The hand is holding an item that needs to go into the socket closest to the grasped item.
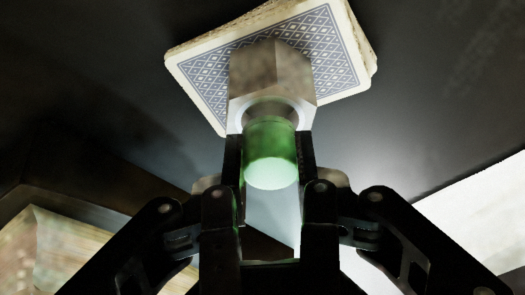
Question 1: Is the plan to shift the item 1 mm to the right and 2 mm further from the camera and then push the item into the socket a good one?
Not yet. That move goes the wrong way. Shift the item 1 mm to the right and 2 mm nearer to the camera. Then slide it straight in.
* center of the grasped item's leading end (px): (269, 134)
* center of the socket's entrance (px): (270, 121)
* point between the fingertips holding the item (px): (270, 149)
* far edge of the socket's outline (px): (270, 141)
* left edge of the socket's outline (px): (240, 123)
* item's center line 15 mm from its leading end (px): (270, 160)
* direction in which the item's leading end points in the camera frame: [-0.02, -0.76, 0.65]
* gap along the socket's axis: 6 mm
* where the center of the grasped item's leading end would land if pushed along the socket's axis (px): (268, 125)
